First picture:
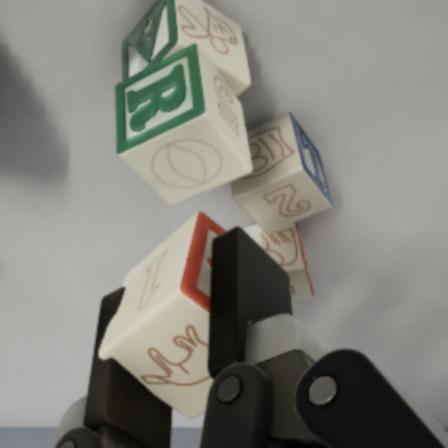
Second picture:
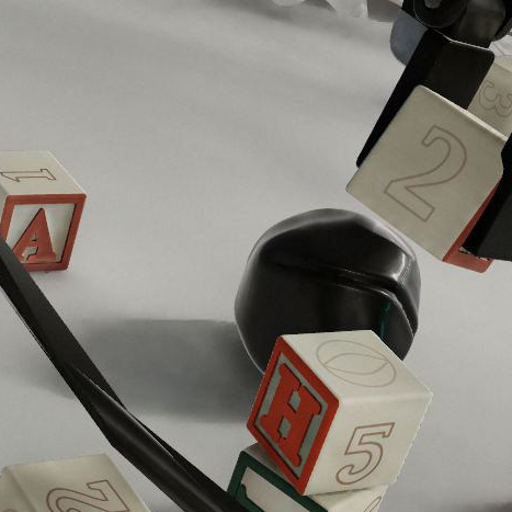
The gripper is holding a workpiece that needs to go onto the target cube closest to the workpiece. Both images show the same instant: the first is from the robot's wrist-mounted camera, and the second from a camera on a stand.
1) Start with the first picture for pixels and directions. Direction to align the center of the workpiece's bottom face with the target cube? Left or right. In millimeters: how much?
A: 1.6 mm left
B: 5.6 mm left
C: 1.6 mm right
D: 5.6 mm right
A
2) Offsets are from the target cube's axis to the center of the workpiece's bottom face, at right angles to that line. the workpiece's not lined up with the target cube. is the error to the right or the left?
to the right
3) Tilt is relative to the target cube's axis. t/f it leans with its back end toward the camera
true
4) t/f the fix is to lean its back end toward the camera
false
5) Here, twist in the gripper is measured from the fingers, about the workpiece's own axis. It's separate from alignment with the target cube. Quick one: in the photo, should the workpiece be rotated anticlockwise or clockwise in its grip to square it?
It should be rotated clockwise in its grip.
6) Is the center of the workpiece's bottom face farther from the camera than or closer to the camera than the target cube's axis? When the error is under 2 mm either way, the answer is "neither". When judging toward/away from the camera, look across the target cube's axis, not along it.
neither
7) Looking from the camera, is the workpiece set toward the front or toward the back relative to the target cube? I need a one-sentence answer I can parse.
It is set toward the front.
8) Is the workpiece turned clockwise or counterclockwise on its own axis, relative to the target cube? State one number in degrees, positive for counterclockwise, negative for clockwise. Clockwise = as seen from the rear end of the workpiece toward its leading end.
+20
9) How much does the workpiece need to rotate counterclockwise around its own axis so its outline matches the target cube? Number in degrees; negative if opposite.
-20
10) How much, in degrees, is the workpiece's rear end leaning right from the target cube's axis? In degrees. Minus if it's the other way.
-11
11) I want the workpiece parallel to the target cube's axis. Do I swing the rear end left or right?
Right
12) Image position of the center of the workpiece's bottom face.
(204, 276)
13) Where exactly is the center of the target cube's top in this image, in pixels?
(186, 164)
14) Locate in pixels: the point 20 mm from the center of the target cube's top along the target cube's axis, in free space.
(192, 218)
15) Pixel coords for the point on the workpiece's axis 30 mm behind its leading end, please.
(187, 362)
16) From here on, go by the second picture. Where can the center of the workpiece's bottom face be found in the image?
(413, 233)
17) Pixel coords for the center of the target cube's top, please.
(356, 363)
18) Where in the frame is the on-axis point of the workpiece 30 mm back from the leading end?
(487, 128)
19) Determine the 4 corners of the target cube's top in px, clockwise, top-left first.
(276, 333), (372, 327), (437, 393), (338, 402)
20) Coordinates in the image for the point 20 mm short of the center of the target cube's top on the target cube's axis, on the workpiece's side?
(382, 297)
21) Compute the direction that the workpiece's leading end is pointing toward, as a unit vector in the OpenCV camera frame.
[-0.52, 0.81, 0.26]
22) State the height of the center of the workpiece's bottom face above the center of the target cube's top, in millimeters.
39.5 mm
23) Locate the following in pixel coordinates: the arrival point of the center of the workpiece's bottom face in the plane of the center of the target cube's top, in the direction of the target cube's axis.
(361, 367)
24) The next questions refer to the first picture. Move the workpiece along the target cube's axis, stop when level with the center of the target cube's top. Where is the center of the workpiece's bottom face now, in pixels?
(191, 161)
